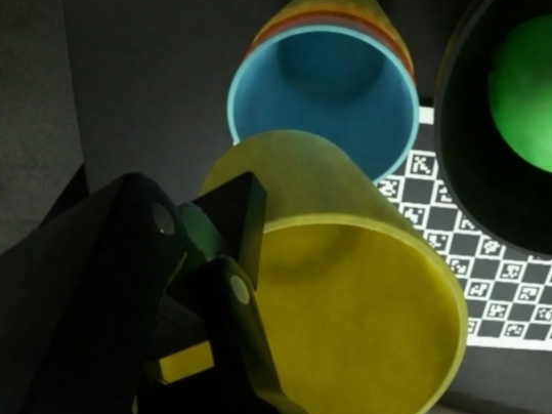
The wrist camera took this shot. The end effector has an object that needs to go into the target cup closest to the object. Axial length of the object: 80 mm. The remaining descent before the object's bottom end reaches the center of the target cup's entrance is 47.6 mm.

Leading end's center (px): (282, 206)
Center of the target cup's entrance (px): (322, 117)
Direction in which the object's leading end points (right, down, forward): [-0.14, -0.51, 0.85]
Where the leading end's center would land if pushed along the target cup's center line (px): (295, 141)

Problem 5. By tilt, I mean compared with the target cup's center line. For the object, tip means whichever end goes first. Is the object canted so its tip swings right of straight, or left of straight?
Left

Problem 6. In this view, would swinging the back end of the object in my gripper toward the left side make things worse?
No

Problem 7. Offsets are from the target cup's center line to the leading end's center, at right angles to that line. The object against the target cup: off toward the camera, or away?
away

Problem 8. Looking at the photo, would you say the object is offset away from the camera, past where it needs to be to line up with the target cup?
Yes

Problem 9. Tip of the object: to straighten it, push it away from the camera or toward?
Toward

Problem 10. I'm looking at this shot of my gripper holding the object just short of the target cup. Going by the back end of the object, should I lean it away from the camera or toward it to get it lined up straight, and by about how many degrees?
Away from the camera, 9°

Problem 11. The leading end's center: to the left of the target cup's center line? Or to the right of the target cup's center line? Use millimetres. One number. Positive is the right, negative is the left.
-9.3

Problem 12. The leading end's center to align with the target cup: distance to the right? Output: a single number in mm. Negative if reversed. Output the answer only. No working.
+9.3
